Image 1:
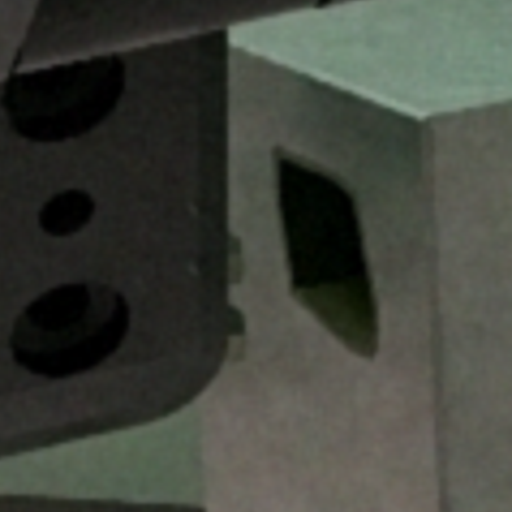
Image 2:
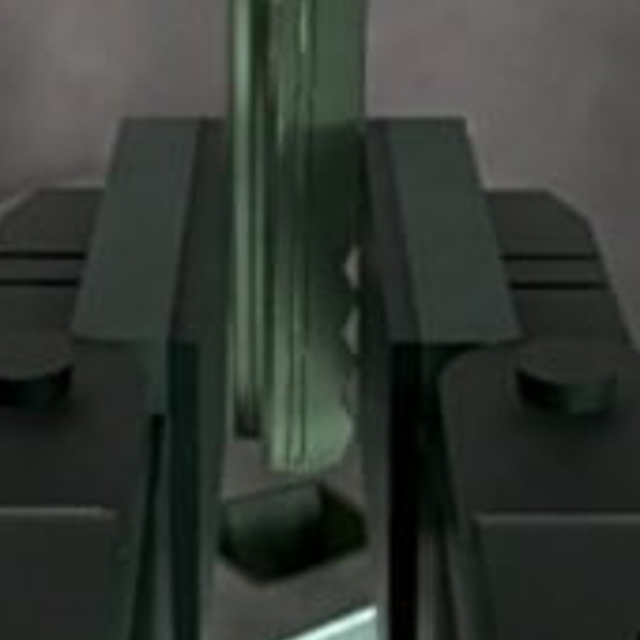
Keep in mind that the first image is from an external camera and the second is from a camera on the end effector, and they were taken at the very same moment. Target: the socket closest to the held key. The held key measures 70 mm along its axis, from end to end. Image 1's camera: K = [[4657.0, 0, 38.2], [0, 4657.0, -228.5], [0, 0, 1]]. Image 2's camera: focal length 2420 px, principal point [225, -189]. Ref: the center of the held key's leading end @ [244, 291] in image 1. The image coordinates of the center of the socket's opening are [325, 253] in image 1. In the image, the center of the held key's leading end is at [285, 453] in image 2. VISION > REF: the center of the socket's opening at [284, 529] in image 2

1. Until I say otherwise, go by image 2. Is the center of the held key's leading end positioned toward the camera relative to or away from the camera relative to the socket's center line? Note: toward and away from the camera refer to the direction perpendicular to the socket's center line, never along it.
Away

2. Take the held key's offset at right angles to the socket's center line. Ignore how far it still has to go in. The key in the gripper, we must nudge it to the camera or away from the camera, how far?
To the camera, 2 mm.

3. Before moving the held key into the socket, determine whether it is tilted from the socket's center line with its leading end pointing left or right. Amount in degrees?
Left, 9°

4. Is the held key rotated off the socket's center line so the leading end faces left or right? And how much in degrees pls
Left, 9°

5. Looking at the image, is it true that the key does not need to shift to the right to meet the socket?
Yes

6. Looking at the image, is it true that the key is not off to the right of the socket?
No

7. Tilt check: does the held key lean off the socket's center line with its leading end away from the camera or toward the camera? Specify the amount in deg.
Away, 1°

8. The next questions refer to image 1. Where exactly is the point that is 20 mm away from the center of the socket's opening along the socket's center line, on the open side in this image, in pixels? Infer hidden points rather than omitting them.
[11, 317]

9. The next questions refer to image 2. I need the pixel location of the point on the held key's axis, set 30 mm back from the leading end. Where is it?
[291, 67]

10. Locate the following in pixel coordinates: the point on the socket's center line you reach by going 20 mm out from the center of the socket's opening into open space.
[242, 282]

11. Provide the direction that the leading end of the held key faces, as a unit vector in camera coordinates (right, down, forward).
[0.00, 0.92, 0.38]

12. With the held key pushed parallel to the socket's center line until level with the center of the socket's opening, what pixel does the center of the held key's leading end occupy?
[294, 506]

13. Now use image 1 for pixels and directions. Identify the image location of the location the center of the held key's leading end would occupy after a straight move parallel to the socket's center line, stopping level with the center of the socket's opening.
[313, 277]

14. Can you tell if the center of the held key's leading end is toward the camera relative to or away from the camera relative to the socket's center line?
Away
